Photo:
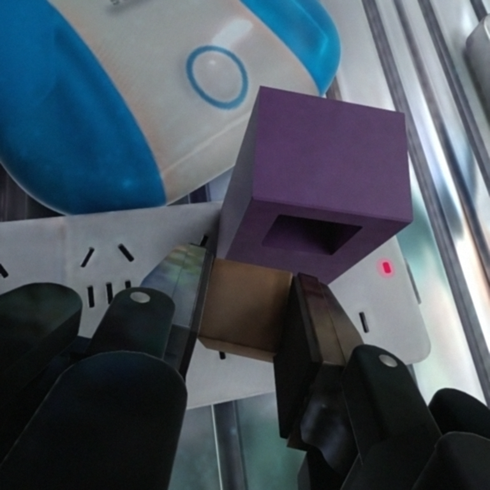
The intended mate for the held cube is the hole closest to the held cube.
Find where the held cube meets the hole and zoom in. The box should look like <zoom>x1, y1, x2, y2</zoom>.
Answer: <zoom>70, 140, 350, 420</zoom>
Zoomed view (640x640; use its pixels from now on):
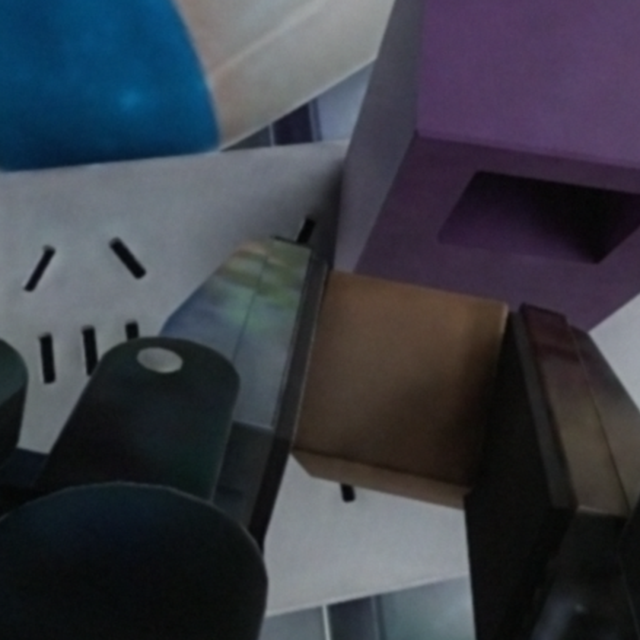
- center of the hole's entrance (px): (543, 222)
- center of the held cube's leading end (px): (420, 312)
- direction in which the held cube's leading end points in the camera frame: [0.22, -0.91, 0.36]
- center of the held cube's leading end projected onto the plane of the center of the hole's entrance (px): (425, 233)
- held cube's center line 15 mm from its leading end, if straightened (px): (412, 443)

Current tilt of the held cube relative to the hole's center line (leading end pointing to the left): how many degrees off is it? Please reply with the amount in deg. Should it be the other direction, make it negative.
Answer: -9

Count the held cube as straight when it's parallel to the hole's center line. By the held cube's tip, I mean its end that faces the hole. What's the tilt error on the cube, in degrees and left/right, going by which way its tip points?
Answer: 9° right

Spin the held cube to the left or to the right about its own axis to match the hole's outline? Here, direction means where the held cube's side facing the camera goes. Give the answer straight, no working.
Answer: right

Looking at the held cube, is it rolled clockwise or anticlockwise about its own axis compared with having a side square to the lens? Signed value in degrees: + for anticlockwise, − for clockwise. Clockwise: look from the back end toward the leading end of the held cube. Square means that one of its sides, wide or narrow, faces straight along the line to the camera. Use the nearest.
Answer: 6

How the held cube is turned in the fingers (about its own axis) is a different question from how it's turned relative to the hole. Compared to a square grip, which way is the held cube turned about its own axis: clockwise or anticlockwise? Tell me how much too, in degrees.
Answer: anticlockwise, 14°

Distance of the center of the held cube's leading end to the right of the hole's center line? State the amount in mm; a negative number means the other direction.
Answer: -13.4

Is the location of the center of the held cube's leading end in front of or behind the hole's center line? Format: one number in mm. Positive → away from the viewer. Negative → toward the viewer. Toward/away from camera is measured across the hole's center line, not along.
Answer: 4.9

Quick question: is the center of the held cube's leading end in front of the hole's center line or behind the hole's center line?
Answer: behind
